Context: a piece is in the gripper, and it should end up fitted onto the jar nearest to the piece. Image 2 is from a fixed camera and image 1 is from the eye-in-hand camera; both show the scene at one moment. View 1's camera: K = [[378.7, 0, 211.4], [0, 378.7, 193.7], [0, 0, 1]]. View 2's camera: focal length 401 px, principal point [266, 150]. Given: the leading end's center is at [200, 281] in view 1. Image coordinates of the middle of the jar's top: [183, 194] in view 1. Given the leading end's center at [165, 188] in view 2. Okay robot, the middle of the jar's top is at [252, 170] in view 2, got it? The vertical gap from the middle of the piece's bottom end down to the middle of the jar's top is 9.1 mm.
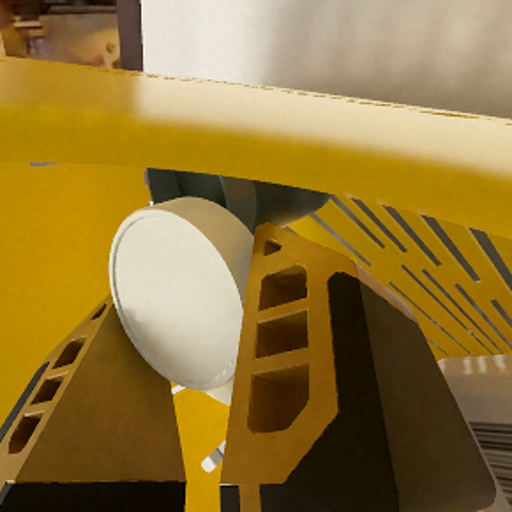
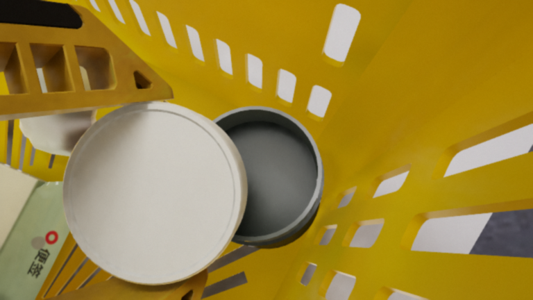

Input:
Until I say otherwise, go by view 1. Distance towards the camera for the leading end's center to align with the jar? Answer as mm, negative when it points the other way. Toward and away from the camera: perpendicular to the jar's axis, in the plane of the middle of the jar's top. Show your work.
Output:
View 1: leading end at [200, 281], jar at [183, 194]
View 2: leading end at [165, 188], jar at [252, 170]
Let g be the gap along the axis, d the offset away from view 1's camera, and s the offset downward in view 1
s ≈ 28.5 mm
In view 1 it looks 3.8 mm out along the axis: 0.86 g + 0.51 d - 0.07 s = 3.8
In view 2 it looks 9.5 mm out along the axis: 0.25 g + 0.89 d + 0.38 s = 9.5
Solving: g = 9.1 mm, d = -4.1 mm
Answer: -4.1
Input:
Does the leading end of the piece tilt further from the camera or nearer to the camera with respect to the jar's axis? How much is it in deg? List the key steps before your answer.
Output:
If it were straight, the piece would be seen about 62° from end-on
It's seen about 47° from end-on
Its tail end leans 62 - 47 = 15° nearer to the camera, so its leading end points further from the camera
Answer: further, 15°
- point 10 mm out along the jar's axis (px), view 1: [158, 203]
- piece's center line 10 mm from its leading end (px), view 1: [179, 293]
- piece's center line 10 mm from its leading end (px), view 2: [156, 191]
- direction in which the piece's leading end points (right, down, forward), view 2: [0.04, 0.00, 1.00]
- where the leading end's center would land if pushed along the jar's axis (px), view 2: [174, 193]
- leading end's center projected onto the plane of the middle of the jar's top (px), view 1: [222, 270]
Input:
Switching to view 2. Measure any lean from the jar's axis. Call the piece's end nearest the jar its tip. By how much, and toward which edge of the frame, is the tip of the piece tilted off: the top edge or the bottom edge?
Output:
15° toward the top edge
